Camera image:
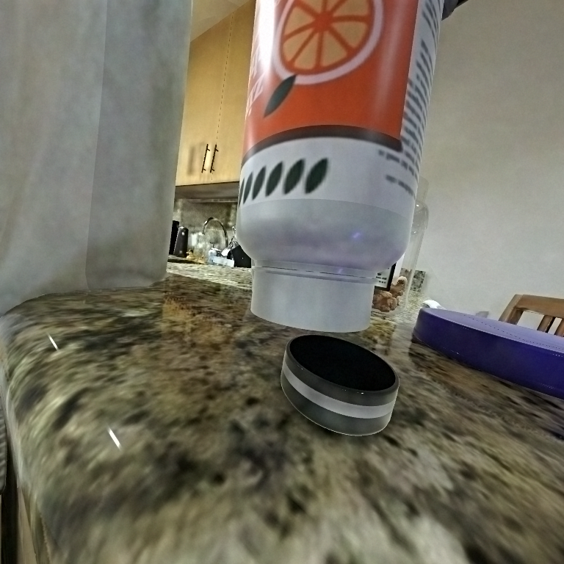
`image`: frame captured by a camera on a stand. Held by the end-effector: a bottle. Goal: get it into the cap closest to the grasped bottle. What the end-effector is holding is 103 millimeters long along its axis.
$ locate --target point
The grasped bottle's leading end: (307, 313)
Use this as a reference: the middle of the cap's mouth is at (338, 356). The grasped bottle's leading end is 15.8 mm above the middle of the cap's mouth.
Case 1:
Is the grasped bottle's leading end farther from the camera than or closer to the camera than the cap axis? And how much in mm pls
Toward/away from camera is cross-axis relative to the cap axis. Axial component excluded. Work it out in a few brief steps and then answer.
Leading end at (307, 313), cap at (338, 356)
Gap along the axis ≈ 15.8 mm
Pushed straight in, it lands at (298, 359)
Its miss has a component of 14.1 px closer to the camera
Scale that way ≈ 1.27 px/mm
Offset = 14.1 / 1.27 = 11.1 mm
Answer: closer, 11.1 mm

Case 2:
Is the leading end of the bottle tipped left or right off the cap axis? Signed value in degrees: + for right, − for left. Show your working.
Leading end at (307, 313)
50 mm back along its center line: (326, 155)
If it were straight, that would be at (339, 150)
The difference has a component of 13.5 px left
At about 3.35 px/mm, that's 13.5 / 3.35 = 4.0 mm
Its top leans asin(4.0 / 50) = 5° that way, so its leading end points right
Answer: 5

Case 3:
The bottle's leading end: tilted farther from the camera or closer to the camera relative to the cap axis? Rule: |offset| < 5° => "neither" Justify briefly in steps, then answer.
If it were straight, the bottle would be seen about 76° from end-on
It's seen about 78° from end-on
Its top leans 78 - 76 = 2° farther from the camera, so its leading end points closer to the camera
Answer: neither

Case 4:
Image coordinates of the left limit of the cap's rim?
(290, 342)

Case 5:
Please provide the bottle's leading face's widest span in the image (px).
119 px

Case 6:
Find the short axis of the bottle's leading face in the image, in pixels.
25 px

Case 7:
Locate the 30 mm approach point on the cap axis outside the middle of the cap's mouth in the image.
(356, 277)

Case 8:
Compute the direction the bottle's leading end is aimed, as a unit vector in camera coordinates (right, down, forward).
[-0.11, 0.99, 0.06]

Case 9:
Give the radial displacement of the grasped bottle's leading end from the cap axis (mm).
17.2 mm
